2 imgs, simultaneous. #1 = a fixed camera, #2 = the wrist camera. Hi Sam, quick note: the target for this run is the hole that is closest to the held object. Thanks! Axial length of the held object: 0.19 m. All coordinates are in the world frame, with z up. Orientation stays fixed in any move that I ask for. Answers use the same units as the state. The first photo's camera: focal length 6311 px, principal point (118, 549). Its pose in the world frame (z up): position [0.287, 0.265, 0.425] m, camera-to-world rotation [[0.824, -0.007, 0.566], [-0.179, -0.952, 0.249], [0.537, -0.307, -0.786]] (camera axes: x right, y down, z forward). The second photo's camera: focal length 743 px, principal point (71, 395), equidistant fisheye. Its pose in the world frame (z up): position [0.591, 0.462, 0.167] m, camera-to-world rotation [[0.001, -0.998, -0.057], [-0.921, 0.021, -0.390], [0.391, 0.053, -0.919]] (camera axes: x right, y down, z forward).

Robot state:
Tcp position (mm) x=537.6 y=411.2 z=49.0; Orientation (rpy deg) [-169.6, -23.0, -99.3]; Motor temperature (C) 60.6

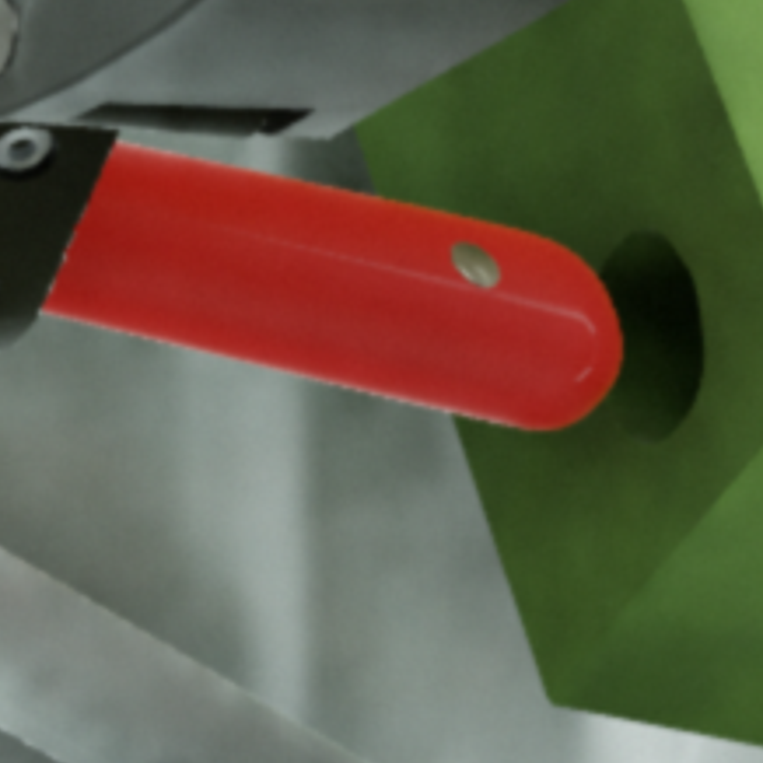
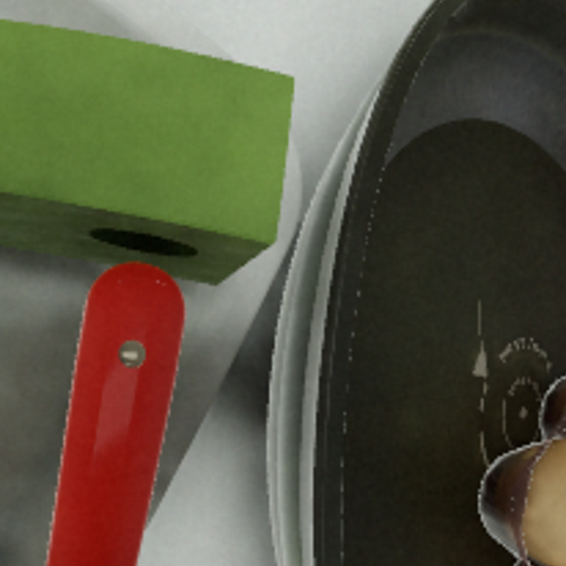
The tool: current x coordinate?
537.6
